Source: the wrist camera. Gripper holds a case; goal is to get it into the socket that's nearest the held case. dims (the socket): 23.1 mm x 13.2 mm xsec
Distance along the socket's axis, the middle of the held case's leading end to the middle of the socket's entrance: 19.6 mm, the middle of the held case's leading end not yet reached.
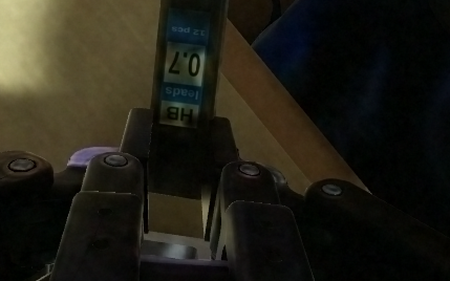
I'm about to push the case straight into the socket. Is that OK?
No. Tilt the case's back end 5° to the right, pivoting on its leading end. Twist it 13° anticlockwise, as seen from its back end. Then slide it straight in.

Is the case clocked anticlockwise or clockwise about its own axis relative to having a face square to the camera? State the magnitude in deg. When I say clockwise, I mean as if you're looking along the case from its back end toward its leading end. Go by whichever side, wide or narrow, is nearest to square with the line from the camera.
clockwise, 10°

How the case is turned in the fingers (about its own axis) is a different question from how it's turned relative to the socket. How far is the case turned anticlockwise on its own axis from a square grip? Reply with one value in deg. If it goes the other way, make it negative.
-12
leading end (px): (174, 192)
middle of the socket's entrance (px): (162, 251)
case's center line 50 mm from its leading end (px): (191, 32)
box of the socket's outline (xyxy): [124, 237, 199, 266]
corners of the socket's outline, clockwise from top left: (127, 237), (196, 247), (199, 266), (124, 255)
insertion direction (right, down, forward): [-0.19, 0.97, 0.11]
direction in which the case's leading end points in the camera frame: [-0.11, 0.98, 0.15]
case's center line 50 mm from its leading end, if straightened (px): (205, 34)
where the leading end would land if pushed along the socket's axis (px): (163, 251)
